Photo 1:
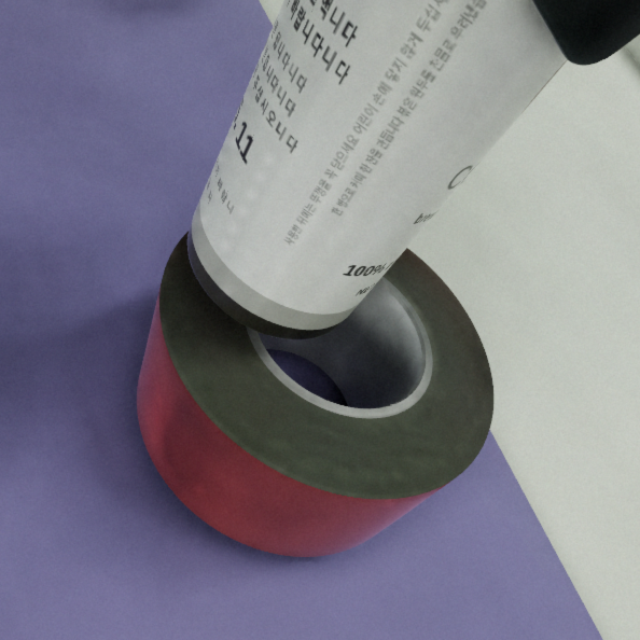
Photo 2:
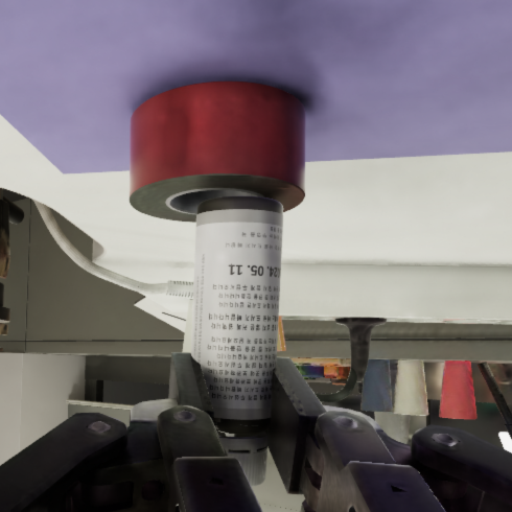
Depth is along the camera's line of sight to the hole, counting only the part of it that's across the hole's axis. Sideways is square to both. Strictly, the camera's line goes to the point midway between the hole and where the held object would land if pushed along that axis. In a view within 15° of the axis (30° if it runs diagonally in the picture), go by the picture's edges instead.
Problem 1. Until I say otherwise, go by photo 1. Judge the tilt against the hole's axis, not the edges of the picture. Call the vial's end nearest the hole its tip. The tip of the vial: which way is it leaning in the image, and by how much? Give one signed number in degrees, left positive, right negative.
4°
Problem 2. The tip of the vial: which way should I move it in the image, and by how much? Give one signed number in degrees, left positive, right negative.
-4°
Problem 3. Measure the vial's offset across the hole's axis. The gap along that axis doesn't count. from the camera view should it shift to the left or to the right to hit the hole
to the right
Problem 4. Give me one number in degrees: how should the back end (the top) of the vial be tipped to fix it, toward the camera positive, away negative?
+2°
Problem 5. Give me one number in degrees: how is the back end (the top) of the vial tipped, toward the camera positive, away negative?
-2°
